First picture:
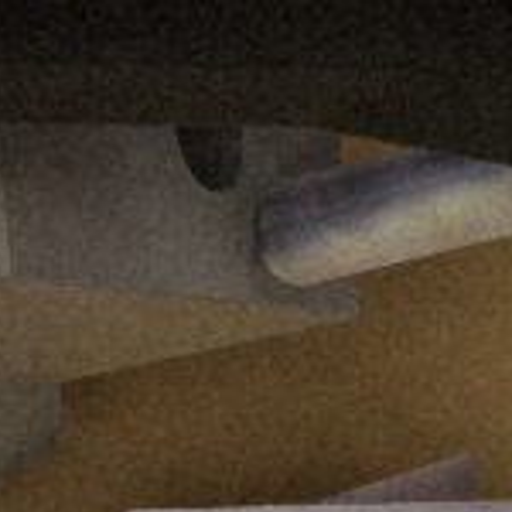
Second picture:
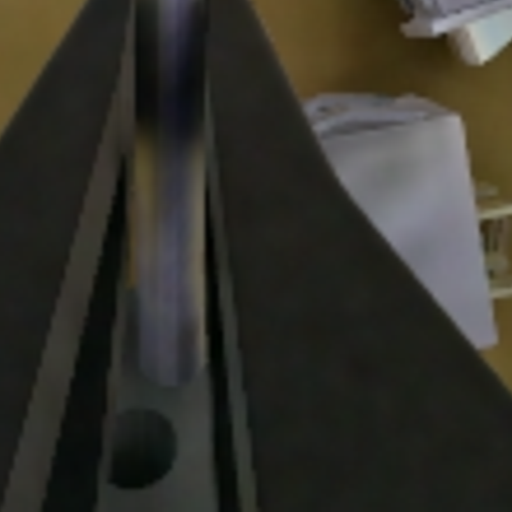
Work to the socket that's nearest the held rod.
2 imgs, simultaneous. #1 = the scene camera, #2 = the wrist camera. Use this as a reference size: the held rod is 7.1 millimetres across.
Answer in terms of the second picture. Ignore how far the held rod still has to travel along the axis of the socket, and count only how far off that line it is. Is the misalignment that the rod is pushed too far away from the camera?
Yes
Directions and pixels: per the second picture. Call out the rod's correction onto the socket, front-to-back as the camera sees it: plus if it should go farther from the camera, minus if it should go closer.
-8.6 mm
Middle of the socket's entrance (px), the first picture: (209, 130)
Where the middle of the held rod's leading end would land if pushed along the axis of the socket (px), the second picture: (172, 364)
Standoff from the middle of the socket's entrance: 0.4 mm
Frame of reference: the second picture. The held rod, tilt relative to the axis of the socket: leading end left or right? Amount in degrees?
Right, 0.9°
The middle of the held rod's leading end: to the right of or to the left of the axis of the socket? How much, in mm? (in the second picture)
Right, 3.6 mm
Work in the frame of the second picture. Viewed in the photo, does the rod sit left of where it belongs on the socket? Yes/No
No
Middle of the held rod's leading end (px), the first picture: (278, 237)
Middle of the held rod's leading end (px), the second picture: (172, 361)
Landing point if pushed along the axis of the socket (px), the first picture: (272, 238)
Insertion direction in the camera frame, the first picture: [-0.74, 0.09, 0.66]
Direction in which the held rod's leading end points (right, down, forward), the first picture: [-0.75, 0.10, 0.65]
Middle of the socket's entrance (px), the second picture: (135, 447)
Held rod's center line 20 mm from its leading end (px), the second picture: (171, 212)
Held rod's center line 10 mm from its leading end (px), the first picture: (411, 202)
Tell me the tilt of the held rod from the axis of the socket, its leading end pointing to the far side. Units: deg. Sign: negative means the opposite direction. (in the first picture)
-0.9
